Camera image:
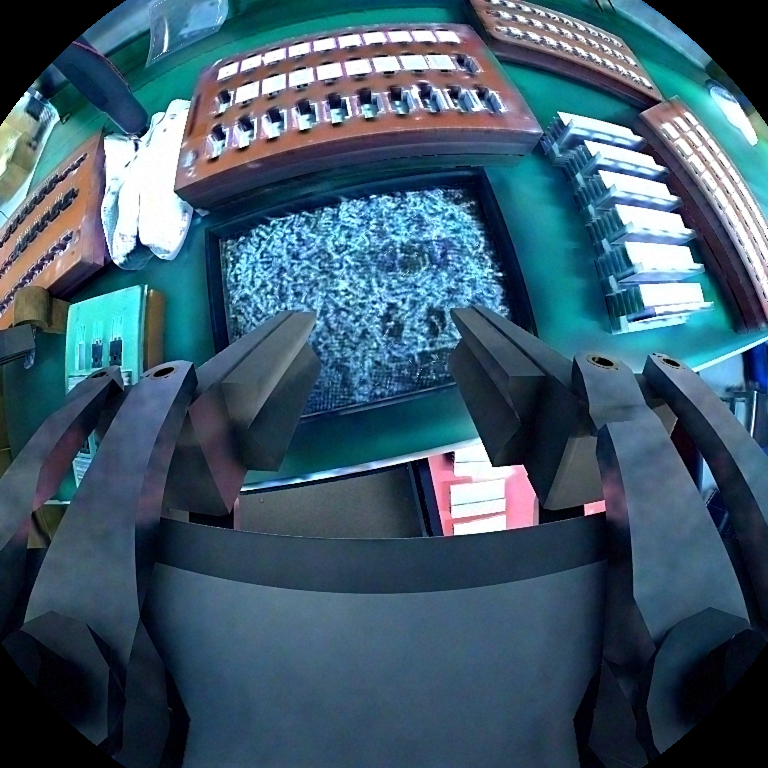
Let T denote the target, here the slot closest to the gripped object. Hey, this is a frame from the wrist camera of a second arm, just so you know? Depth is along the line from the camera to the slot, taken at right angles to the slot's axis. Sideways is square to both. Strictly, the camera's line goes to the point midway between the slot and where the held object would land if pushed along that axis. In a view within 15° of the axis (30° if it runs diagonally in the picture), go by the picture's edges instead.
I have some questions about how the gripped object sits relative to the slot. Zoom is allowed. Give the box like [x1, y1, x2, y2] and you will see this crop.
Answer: [0, 290, 100, 390]
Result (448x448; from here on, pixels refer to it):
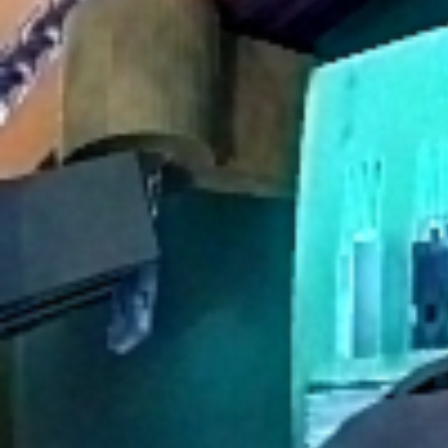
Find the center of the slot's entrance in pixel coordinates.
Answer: (136,168)
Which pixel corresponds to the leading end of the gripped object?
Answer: (152,176)
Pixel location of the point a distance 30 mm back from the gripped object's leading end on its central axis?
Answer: (131,310)
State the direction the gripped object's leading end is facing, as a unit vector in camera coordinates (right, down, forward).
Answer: [-0.21, -0.96, 0.20]
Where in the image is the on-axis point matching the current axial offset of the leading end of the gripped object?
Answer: (136,180)
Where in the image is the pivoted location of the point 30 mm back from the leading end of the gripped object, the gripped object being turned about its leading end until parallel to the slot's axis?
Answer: (156,313)
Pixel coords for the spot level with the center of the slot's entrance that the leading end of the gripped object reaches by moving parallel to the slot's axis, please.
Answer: (152,164)
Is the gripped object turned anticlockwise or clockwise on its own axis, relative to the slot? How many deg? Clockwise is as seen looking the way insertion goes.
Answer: Unclear from this view: probably between 5.0° clockwise and 29.0° anticlockwise. A closer look or another angle would help.
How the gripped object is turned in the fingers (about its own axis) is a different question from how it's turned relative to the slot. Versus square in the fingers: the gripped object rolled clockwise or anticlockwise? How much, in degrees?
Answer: Can't tell exactly from this view: probably between 17.0° clockwise and 17.0° anticlockwise. A closer look or another angle would help.
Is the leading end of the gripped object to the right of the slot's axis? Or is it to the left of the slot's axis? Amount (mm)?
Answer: right, 4.0 mm
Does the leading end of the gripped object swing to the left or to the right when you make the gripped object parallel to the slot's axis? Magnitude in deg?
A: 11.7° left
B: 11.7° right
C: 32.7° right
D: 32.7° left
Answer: A
